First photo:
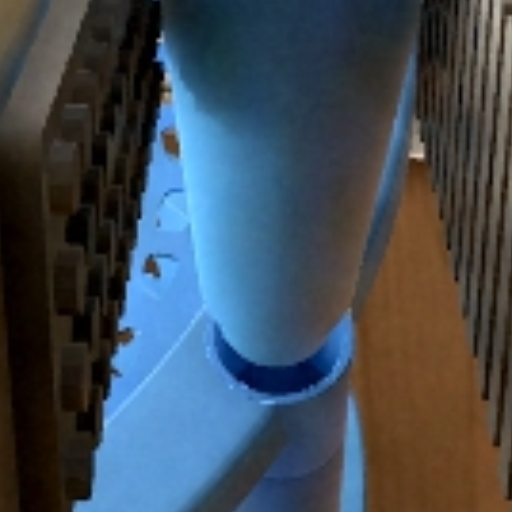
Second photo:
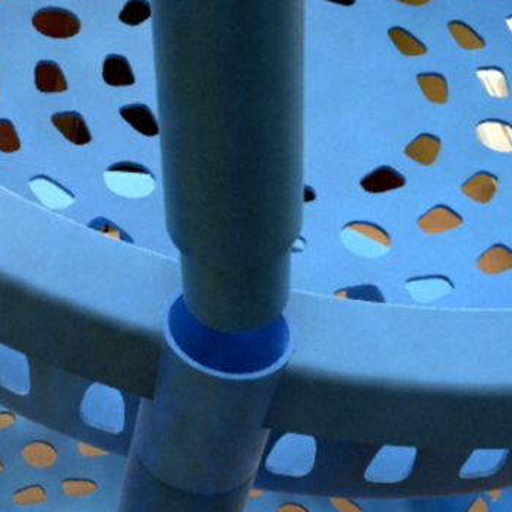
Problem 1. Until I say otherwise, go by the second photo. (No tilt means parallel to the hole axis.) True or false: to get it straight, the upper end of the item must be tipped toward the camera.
False
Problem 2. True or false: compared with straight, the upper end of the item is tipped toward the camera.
True
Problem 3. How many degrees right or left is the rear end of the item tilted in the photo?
10° left.
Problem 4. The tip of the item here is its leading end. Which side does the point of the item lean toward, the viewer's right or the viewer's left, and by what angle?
The viewer's right, 10°
